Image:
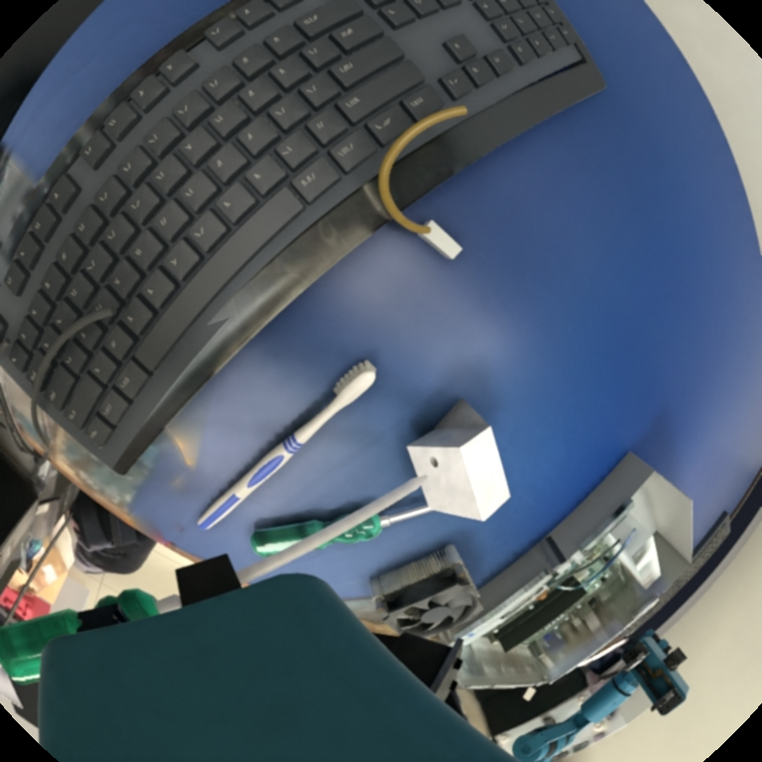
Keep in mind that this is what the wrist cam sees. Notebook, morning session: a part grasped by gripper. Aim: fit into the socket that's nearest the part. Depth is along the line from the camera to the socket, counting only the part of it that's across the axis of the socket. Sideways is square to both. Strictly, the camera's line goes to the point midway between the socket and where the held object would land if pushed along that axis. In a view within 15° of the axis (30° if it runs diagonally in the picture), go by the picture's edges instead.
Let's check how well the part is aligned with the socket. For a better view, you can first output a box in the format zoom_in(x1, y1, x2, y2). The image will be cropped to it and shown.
zoom_in(360, 410, 460, 510)
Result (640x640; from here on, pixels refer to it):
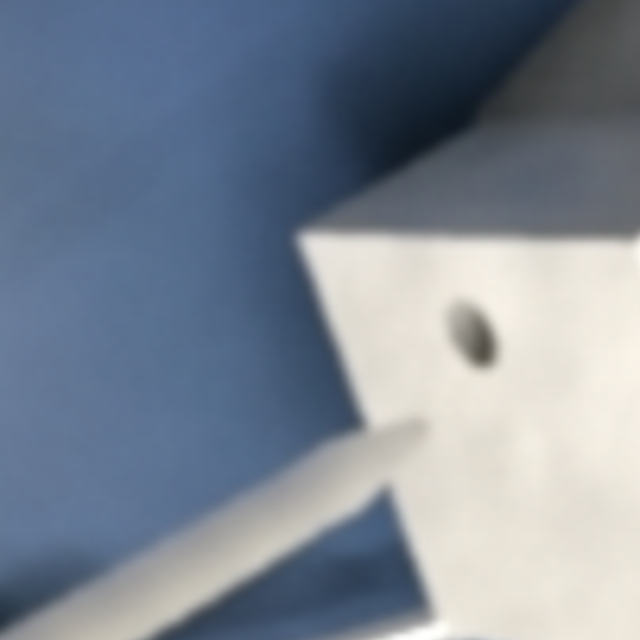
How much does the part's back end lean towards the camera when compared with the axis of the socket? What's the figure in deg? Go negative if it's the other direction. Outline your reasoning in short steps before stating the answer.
Leading end at (425, 424)
30 mm back along its center line: (179, 573)
If it were straight, that would be at (166, 592)
The difference has a component of 17.9 px nearer to the camera
At about 5.1 px/mm, that's 17.9 / 5.1 = 3.5 mm
Its back end leans asin(3.5 / 30) = 7° that way, so its leading end points further from the camera
Answer: +7
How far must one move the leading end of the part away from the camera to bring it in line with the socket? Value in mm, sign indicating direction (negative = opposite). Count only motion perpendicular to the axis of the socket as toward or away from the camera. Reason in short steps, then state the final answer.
Leading end at (425, 424), socket at (471, 334)
Gap along the axis ≈ 9.7 mm
Pushed straight in, it lands at (499, 374)
Its miss has a component of 0.8 px nearer to the camera
Scale that way ≈ 6.21 px/mm
Offset = 0.8 / 6.21 = 0.1 mm
Answer: +0.1
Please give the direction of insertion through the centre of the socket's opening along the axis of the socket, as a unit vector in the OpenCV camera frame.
[0.77, -0.32, 0.55]
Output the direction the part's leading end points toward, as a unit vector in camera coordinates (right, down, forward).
[0.74, -0.24, 0.63]
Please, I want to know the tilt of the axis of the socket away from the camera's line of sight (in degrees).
55 degrees
